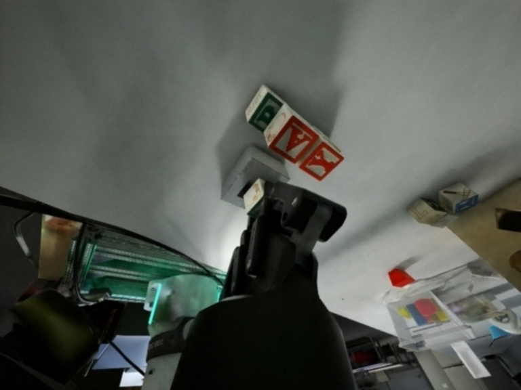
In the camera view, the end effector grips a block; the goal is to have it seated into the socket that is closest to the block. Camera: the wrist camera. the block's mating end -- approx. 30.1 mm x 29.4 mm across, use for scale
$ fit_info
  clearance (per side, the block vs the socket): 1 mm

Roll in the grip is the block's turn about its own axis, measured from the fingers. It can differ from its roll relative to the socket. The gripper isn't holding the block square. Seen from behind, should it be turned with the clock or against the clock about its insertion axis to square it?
It should be turned against the clock.

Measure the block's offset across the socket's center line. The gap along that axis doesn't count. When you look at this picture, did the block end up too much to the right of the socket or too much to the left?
right

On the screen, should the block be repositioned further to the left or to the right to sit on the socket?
It should be repositioned further to the left.
